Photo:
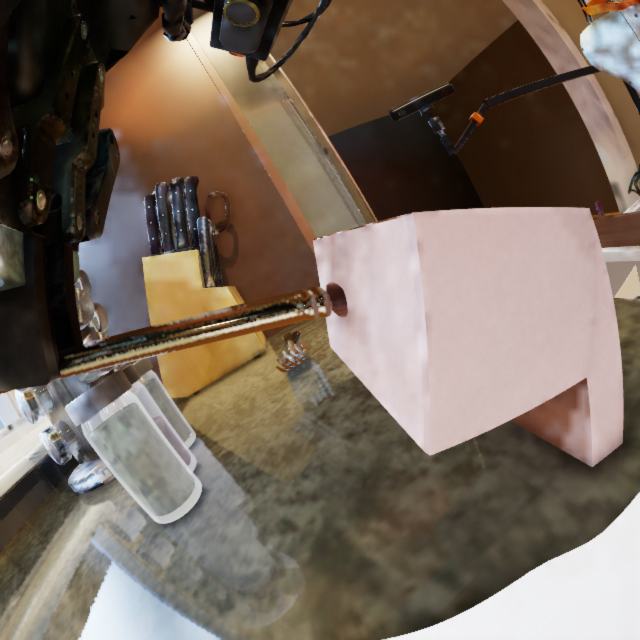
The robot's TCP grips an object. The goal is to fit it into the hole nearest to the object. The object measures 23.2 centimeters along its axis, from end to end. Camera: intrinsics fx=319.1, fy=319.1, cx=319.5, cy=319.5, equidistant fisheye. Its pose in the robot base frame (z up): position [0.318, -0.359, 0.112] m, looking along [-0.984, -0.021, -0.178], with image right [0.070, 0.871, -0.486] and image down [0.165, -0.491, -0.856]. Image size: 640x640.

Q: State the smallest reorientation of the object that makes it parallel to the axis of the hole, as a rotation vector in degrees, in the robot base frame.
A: [-1, -3, -7]

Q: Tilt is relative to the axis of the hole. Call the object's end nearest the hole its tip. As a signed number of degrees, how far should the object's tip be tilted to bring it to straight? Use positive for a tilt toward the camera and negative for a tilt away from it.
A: +8°

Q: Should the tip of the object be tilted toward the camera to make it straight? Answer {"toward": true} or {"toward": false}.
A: {"toward": true}

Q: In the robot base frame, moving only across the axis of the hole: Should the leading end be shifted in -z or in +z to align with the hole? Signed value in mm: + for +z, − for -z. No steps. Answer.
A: -0.4

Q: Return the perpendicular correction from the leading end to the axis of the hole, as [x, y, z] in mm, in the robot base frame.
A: [0.2, -0.1, -0.4]
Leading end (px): (323, 300)
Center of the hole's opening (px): (335, 299)
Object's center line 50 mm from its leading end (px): (147, 342)
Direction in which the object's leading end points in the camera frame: [0.93, -0.23, 0.30]
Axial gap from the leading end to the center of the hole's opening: 3.4 mm
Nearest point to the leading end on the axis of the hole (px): (324, 301)
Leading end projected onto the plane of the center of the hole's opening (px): (335, 297)
